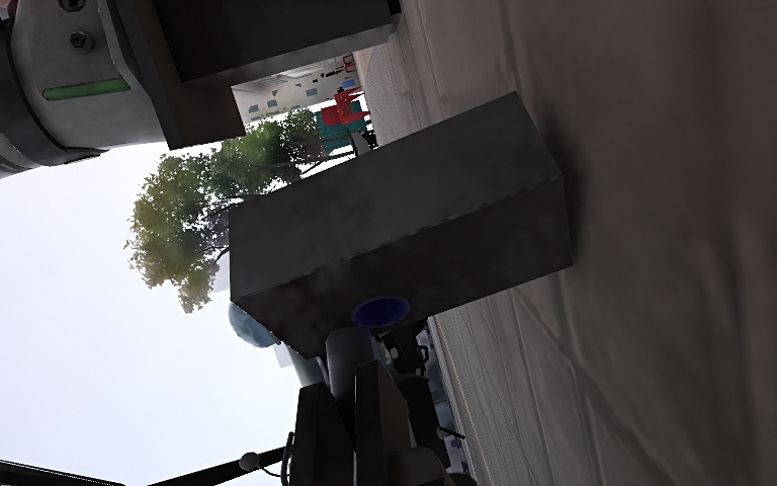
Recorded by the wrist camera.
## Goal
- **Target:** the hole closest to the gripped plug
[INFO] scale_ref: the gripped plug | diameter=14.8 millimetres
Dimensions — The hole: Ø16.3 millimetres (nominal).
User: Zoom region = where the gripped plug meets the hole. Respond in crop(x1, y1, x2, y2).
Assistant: crop(230, 230, 430, 430)
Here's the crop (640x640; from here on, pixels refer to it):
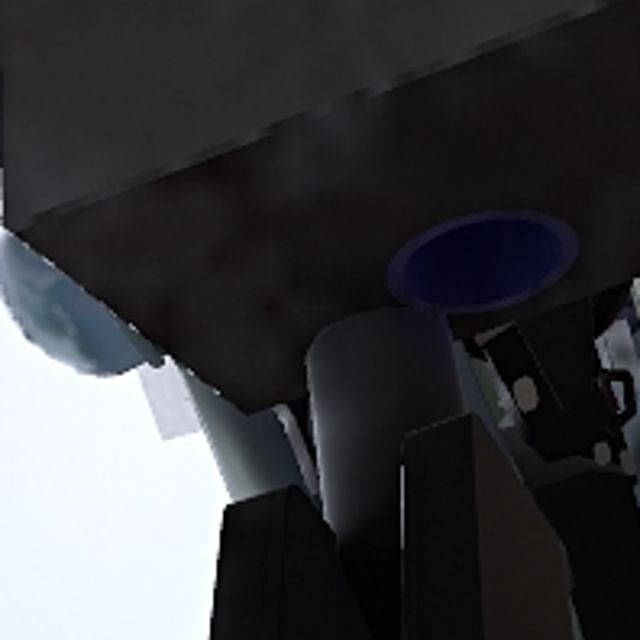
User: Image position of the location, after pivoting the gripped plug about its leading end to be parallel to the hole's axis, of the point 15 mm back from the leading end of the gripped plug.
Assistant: x=402, y=470
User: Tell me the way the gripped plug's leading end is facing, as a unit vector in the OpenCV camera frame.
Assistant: [-0.18, -0.78, 0.60]
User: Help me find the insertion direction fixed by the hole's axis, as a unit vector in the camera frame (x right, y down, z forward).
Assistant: [-0.20, -0.78, 0.60]
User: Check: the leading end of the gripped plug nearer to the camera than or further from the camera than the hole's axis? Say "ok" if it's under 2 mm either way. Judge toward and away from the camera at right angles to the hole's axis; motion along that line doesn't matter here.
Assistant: further
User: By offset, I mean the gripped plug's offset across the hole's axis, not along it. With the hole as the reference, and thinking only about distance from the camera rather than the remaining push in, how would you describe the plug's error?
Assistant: Further from the camera than the target
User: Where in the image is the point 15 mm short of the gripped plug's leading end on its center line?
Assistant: x=400, y=471
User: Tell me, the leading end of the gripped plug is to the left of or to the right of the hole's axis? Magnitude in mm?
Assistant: left, 11.5 mm
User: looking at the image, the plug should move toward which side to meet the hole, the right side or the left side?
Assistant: the right side
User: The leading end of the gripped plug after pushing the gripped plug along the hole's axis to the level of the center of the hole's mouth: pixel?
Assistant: x=373, y=301
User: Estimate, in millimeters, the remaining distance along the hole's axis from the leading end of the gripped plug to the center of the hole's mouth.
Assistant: 3.3 mm
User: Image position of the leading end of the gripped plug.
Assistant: x=378, y=330
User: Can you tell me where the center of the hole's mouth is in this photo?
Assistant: x=483, y=264
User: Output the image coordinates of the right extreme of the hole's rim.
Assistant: x=563, y=247
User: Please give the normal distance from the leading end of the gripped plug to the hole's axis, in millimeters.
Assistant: 11.9 mm
